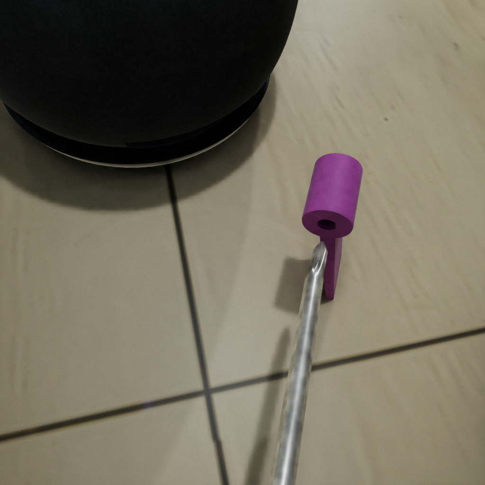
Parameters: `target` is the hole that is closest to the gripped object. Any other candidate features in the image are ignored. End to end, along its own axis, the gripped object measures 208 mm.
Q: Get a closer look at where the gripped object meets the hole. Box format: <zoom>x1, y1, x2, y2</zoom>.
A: <zoom>220, 190, 350, 320</zoom>
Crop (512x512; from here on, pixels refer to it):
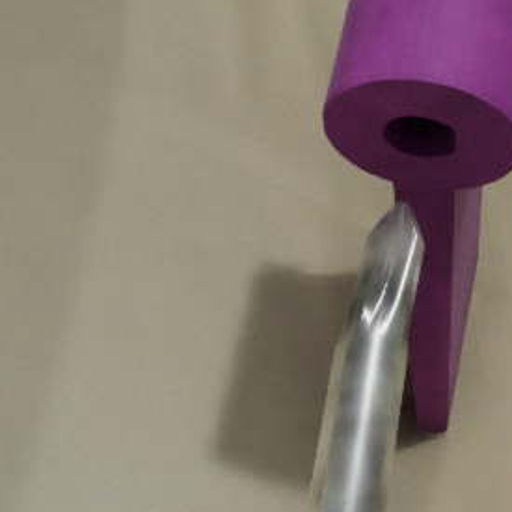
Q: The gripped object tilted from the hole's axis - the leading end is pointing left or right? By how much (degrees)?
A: Left, 2°
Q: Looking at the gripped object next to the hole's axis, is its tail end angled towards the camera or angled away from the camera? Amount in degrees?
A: Towards, 12°
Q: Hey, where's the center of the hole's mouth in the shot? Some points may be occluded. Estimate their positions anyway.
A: (421, 137)
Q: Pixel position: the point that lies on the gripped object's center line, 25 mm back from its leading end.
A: (362, 452)
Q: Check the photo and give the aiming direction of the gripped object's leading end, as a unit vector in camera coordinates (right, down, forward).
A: [0.24, -0.73, 0.64]
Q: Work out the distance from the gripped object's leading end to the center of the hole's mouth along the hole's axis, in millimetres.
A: 7.0 mm
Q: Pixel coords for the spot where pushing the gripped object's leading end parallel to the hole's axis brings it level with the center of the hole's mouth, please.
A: (416, 136)
